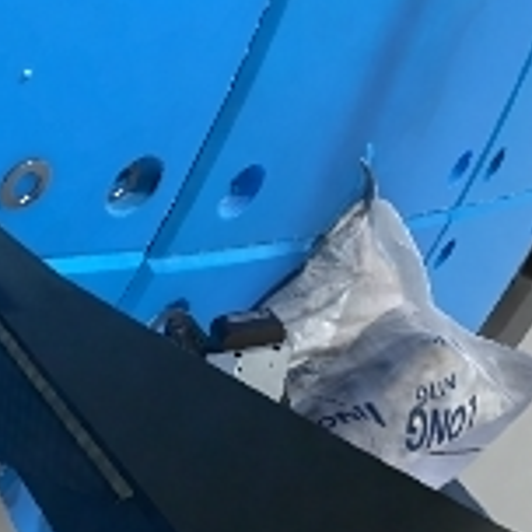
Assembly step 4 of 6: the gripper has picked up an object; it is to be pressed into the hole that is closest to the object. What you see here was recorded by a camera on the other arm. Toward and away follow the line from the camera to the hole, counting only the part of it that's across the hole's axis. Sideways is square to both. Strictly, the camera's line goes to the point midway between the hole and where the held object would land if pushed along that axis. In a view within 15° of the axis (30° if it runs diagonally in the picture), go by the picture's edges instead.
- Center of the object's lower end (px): [167, 324]
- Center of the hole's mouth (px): [167, 321]
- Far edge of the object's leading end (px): [174, 333]
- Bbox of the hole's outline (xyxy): [144, 299, 189, 342]
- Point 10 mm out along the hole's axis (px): [175, 330]
